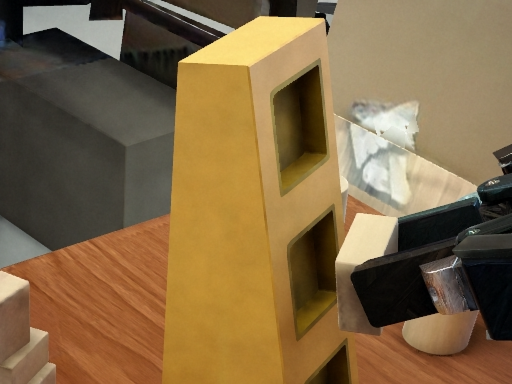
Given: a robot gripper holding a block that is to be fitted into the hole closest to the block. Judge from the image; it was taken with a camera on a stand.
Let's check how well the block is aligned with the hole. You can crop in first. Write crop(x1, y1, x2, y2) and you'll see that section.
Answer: crop(190, 124, 450, 384)
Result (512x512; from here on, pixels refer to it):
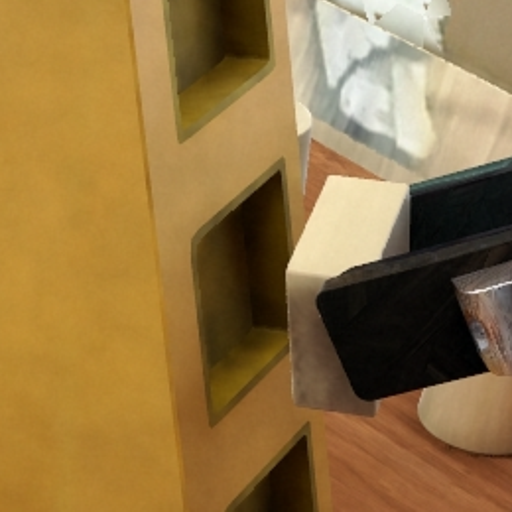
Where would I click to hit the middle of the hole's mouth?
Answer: (247, 290)
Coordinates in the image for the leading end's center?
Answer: (310, 289)
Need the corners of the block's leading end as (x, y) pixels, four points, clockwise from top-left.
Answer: (328, 172), (334, 308), (291, 409), (283, 269)
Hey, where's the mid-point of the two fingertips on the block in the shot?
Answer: (361, 297)
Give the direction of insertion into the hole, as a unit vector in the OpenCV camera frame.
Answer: [-0.87, -0.09, 0.48]
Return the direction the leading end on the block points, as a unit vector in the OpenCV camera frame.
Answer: [-0.95, -0.10, 0.30]
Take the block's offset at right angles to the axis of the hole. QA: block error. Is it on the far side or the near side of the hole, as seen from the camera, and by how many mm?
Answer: Near side, 2.5 mm
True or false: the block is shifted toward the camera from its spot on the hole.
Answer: True
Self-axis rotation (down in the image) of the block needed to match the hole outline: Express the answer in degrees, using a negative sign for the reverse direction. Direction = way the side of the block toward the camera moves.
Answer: -9
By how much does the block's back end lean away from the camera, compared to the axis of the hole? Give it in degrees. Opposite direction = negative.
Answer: 12
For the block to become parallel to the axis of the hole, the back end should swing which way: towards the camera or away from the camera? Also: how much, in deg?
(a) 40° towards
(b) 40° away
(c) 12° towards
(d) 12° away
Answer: c
